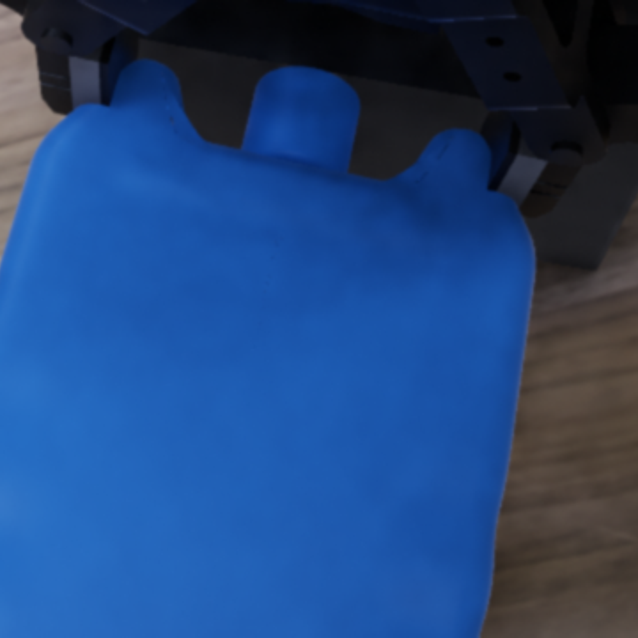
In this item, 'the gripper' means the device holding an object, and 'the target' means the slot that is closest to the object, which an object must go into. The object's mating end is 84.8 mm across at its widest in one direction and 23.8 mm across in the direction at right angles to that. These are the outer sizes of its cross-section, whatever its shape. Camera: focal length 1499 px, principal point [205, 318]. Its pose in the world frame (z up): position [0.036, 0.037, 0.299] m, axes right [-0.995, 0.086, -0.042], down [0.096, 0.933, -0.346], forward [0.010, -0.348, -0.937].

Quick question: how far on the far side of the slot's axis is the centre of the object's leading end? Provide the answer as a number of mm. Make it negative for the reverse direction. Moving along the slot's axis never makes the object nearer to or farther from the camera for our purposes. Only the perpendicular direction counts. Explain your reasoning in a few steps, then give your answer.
Leading end at [308, 95], slot at [332, 39]
Gap along the axis ≈ 15.1 mm
Pushed straight in, it lands at [324, 24]
Its miss has a component of 13.5 px to the near side
Scale that way ≈ 2.79 px/mm
Offset = 13.5 / 2.79 = 4.8 mm
Answer: -4.8

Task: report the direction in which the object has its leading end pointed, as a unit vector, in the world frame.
[-0.29, -0.95, -0.08]

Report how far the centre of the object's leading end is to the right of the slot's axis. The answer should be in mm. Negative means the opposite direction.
-2.0

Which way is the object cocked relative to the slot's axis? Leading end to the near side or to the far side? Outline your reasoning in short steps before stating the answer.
If it were straight, the object would be seen about 62° from end-on
It's seen about 57° from end-on
Its tail end leans 62 - 57 = 5° to the near side, so its leading end points to the far side
Answer: far side

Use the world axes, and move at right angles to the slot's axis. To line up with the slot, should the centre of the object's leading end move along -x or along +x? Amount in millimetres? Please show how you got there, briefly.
Move right ≈ 2.0 mm, along [-0.95, 0.30, -0.08]
Move to the far side ≈ 4.8 mm, along [0.08, -0.02, -1.00]
x: 2.0 × -0.95 + 4.8 × 0.08 = -1.5 mm
Answer: 1.5 mm -x

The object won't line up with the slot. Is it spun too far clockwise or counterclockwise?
It's spun 5° too far clockwise.

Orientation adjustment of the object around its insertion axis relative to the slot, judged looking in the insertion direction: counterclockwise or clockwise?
counterclockwise
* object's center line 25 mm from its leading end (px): [282, 213]
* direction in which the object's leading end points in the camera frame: [0.21, -0.89, 0.41]
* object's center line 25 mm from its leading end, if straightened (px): [280, 218]
